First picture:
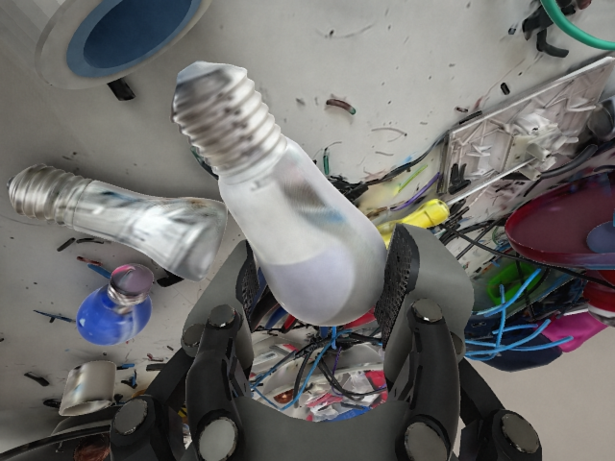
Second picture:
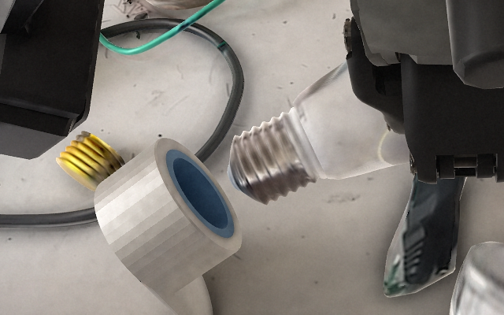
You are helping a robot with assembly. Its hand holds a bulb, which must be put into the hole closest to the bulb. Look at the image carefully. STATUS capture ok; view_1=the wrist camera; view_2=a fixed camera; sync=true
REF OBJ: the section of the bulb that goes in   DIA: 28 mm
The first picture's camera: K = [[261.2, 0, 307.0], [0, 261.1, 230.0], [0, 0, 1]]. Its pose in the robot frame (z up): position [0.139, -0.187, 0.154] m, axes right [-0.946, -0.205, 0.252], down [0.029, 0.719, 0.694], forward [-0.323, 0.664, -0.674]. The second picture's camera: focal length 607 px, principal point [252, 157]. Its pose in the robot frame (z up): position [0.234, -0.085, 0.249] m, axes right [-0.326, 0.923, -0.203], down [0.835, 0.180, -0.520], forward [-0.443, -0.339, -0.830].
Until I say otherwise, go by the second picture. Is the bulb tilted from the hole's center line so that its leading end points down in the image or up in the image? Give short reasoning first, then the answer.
Leading end at [231, 179]
50 mm back along its center line: [358, 119]
If it were straight, that would be at [346, 98]
The difference has a component of 25.1 px down in the image
At about 2.89 px/mm, that's 25.1 / 2.89 = 8.7 mm
Its rear end leans asin(8.7 / 50) = 10° that way, so its leading end points up in the image
=> up

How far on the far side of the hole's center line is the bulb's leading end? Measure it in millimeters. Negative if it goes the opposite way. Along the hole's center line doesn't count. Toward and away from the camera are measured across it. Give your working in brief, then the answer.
The second picture: leading end at [231, 179], hole at [201, 192]
The first picture: leading end at [187, 66], hole at [141, 29]
Let g be the gap along the axis, d the offset away from the second picture's camera, and s the offset downward in the second picture
s ≈ 2.4 mm
In the second picture it looks 11.5 mm out along the axis: 0.95 g + 0.33 d = 11.5
In the first picture it looks 3.8 mm across the axis (right is positive): 0.76 d - 0.65 s = 3.8
Solving: g = 9.7 mm, d = 7.1 mm
=> 7.1

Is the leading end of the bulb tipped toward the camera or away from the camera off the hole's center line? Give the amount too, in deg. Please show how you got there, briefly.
If it were straight, the bulb would be seen about 74° from end-on
It's seen about 81° from end-on
Its rear end leans 81 - 74 = 7° away from the camera, so its leading end points toward the camera
=> toward, 7°
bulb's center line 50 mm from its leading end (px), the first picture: [279, 197]
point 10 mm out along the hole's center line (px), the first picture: [174, 71]
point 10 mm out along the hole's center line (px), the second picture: [223, 177]
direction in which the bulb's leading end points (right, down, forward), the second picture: [-0.90, 0.42, 0.11]
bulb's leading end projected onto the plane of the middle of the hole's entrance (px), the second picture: [210, 194]
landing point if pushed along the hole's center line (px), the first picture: [160, 29]

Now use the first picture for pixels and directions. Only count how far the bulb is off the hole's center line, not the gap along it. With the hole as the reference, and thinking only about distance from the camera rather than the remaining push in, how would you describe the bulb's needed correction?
Closer to the camera
